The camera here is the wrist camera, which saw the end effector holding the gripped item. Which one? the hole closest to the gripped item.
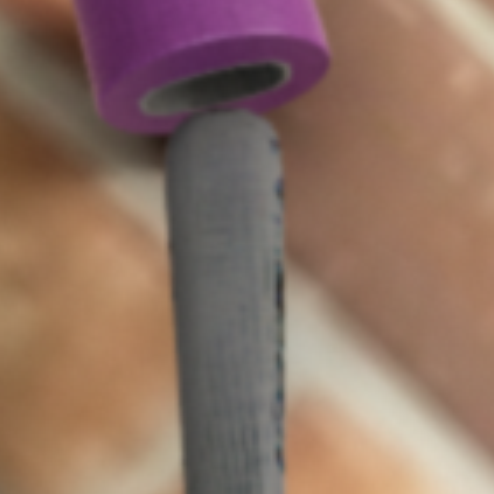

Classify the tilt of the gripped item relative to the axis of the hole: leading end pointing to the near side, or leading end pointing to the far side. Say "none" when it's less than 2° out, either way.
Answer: far side
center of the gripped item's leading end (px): (221, 114)
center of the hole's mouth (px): (215, 88)
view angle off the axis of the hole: 68°
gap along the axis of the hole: 0.0041 m
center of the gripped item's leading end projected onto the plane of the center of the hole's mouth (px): (214, 88)
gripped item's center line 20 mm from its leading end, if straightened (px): (257, 255)
